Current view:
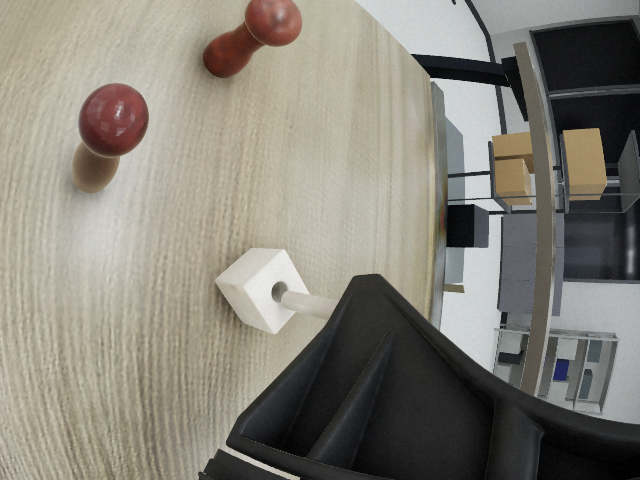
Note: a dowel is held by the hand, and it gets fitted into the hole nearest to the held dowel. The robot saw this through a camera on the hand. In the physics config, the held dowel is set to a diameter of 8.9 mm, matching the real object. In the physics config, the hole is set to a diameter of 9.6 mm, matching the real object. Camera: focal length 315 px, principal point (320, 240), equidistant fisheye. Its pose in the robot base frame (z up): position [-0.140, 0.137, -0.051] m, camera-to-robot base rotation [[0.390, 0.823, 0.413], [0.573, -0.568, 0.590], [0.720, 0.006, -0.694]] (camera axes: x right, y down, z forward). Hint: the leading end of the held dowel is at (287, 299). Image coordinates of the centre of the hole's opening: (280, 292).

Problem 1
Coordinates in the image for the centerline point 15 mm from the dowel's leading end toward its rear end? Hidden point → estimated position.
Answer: (310, 305)

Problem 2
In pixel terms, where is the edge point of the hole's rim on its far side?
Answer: (288, 294)

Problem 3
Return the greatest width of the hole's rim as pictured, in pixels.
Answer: 22

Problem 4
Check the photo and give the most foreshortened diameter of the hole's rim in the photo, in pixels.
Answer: 17

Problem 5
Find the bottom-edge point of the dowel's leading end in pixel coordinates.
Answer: (285, 308)

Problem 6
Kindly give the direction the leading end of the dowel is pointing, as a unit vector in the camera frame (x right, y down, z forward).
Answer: [-0.71, -0.02, 0.70]

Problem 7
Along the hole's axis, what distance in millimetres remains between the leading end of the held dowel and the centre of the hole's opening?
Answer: 2 mm

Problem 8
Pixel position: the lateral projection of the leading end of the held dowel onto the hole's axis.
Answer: (283, 292)

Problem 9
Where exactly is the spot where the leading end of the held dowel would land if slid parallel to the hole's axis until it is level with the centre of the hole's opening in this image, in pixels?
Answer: (284, 299)

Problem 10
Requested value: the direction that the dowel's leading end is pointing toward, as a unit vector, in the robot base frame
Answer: [-0.01, 0.02, -1.00]

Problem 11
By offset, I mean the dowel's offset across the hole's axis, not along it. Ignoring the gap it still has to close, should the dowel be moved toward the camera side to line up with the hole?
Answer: Yes

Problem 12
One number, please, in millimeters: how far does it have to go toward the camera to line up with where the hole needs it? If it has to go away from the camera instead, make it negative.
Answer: +3 mm

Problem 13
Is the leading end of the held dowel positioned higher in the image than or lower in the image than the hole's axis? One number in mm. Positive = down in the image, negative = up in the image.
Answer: 3

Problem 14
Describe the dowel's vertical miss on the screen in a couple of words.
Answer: Too far down

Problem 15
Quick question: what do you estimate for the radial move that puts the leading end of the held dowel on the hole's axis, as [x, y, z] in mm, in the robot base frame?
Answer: [-4.4, -0.1, 0.0]

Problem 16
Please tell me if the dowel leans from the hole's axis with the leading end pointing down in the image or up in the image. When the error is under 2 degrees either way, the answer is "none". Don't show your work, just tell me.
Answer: none

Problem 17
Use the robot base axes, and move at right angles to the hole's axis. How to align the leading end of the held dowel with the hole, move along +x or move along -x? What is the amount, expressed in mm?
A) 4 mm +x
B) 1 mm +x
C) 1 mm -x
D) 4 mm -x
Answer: D
